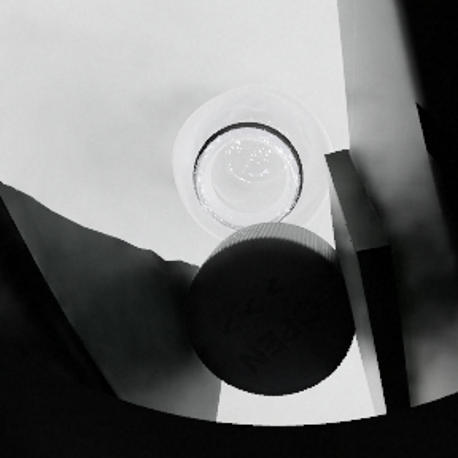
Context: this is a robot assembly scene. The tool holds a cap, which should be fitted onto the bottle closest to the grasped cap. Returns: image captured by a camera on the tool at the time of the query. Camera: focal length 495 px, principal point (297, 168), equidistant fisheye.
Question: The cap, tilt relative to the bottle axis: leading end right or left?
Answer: right

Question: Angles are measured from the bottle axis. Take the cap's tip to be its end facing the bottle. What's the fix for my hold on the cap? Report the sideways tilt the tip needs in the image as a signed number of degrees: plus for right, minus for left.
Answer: -6°

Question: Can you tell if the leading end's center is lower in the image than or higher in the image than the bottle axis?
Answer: lower

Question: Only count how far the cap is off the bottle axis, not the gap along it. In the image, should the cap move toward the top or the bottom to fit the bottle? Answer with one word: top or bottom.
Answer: top

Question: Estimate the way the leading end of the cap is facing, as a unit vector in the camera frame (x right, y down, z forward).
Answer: [0.04, -0.07, 1.00]

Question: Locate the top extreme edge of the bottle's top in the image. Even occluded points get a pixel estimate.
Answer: (246, 133)

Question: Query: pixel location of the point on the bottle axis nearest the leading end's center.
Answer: (240, 204)

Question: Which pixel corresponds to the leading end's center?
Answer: (275, 297)

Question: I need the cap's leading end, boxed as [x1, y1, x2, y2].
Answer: [199, 222, 352, 365]

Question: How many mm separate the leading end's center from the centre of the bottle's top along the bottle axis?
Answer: Unclear from nearly end-on: about 29 to 43 mm. A side view would settle it.

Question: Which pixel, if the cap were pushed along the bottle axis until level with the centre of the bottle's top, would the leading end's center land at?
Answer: (272, 255)

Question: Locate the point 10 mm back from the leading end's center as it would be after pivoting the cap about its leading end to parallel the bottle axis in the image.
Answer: (276, 316)

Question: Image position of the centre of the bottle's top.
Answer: (246, 184)

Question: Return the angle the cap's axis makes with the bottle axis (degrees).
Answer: 6 deg
